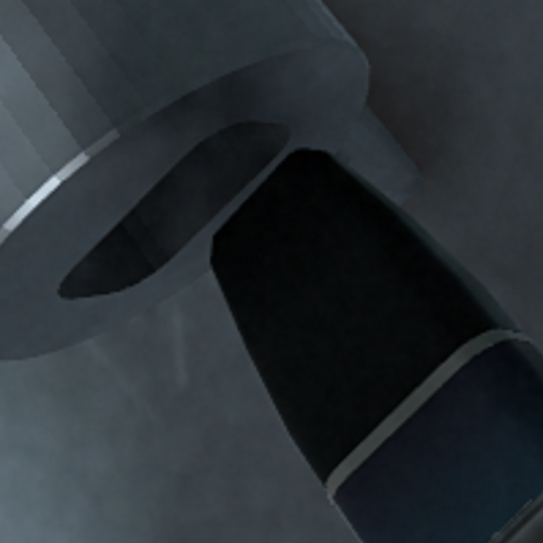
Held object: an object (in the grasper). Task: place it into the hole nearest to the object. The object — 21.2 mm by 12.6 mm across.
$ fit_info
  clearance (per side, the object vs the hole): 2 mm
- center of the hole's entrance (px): (176,212)
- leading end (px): (263,198)
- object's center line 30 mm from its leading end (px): (450,443)
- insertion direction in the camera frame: [-0.59, -0.76, 0.28]
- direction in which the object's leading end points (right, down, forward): [-0.55, -0.68, 0.49]
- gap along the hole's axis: 2.7 mm
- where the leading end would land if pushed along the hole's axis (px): (247,176)

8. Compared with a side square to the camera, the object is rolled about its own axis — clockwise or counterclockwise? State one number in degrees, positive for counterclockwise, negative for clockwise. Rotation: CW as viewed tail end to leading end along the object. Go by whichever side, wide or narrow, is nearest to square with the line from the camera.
19

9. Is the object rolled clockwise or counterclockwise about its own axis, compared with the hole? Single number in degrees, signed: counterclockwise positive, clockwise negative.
-4

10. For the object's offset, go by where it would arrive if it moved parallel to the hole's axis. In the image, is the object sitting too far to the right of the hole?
Yes

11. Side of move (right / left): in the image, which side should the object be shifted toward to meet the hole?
Left

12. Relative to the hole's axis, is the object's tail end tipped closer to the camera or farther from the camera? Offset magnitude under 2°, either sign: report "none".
closer

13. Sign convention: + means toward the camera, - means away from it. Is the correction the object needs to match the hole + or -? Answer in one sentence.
The correction is +.
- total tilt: 13°
